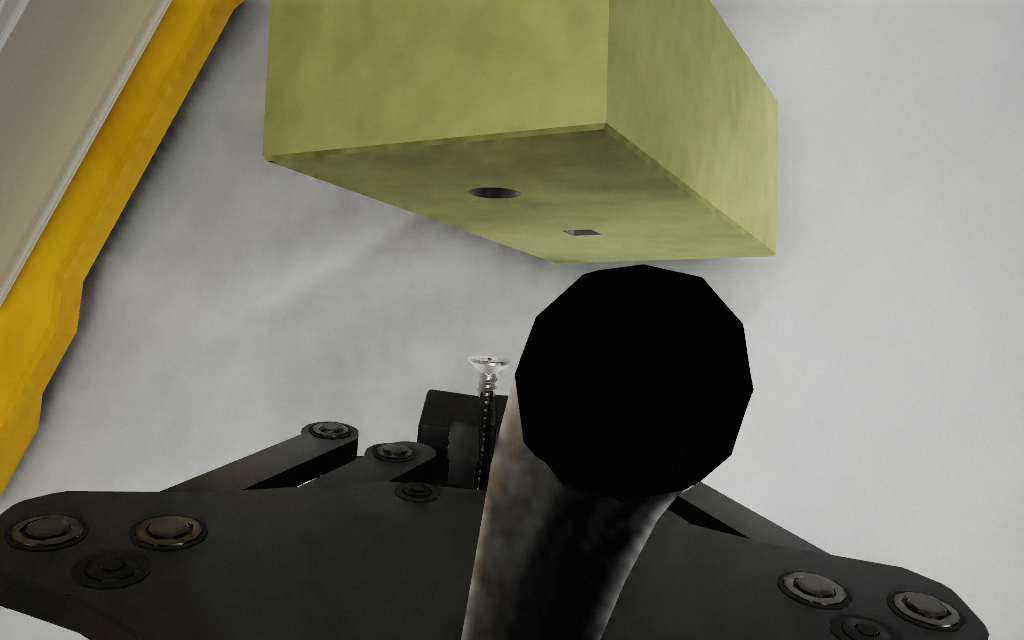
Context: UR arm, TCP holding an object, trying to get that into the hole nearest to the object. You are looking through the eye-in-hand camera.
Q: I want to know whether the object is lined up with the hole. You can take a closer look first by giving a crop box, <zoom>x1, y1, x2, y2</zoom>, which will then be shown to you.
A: <zoom>370, 120, 730, 480</zoom>
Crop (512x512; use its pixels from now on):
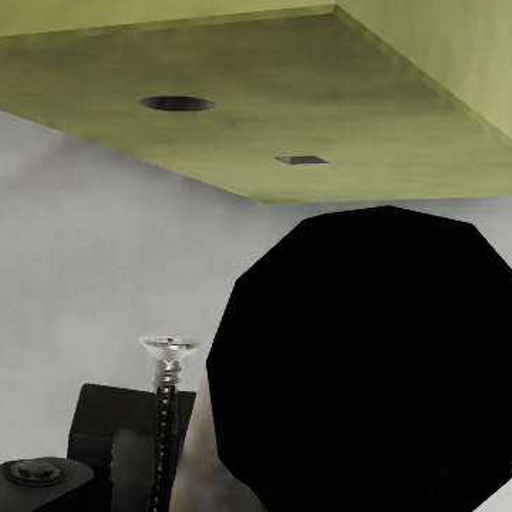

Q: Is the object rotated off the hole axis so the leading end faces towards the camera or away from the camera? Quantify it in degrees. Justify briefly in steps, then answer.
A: If it were straight, the object would be seen about 88° from end-on
It's seen about 97° from end-on
Its back end leans 97 - 88 = 9° away from the camera, so its leading end points towards the camera
Answer: Towards, 9 degrees

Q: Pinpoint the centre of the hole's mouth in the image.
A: (177,104)

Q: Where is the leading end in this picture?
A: (169,339)

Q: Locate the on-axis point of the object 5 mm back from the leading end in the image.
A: (165,384)

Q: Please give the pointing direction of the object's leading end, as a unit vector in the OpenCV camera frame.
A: [0.10, -0.99, -0.09]

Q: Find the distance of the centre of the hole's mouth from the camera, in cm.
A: 16.1 cm

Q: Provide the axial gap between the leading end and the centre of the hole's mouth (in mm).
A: 27.0 mm

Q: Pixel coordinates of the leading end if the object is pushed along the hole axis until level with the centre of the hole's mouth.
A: (178,100)

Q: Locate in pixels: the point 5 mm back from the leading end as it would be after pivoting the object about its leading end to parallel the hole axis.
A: (168,385)
